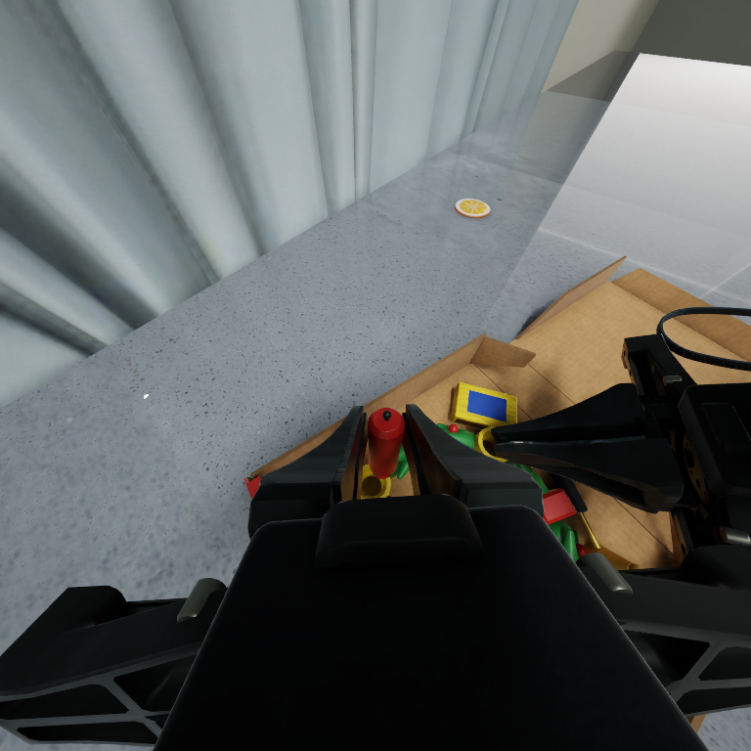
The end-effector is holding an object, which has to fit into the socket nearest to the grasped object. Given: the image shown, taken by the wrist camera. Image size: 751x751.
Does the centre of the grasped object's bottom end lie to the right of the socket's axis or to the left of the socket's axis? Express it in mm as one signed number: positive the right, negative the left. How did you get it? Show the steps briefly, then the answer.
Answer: Lower end at (382, 469), socket at (371, 483)
Gap along the axis ≈ 13.7 mm
Pushed straight in, it lands at (381, 473)
Its miss has a component of 9.5 px to the right
Scale that way ≈ 1.6 px/mm
Offset = 9.5 / 1.6 = 5.9 mm
Answer: 5.9
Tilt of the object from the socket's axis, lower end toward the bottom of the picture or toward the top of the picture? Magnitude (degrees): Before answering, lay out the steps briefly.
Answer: Lower end at (382, 469)
50 mm back along its center line: (386, 422)
If it were straight, that would be at (388, 446)
The difference has a component of 24.5 px toward the top of the picture
At about 2.34 px/mm, that's 24.5 / 2.34 = 10.5 mm
Its rear end leans asin(10.5 / 50) = 12° that way, so its lower end points toward the bottom of the picture
Answer: down, 12°
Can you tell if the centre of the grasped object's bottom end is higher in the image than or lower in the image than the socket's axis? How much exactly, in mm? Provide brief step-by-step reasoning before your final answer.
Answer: Lower end at (382, 469), socket at (371, 483)
Gap along the axis ≈ 13.7 mm
Pushed straight in, it lands at (381, 473)
Its miss has a component of 9.9 px toward the top of the picture
Scale that way ≈ 1.72 px/mm
Offset = 9.9 / 1.72 = 5.8 mm
Answer: higher, 5.8 mm
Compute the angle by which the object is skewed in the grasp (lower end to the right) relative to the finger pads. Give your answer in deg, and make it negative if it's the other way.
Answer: -1
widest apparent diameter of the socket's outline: 33 px
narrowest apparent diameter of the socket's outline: 30 px
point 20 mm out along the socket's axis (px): (372, 478)
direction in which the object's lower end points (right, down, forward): [-0.01, 0.68, 0.73]
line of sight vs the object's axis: 22°
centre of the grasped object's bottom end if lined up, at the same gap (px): (372, 479)
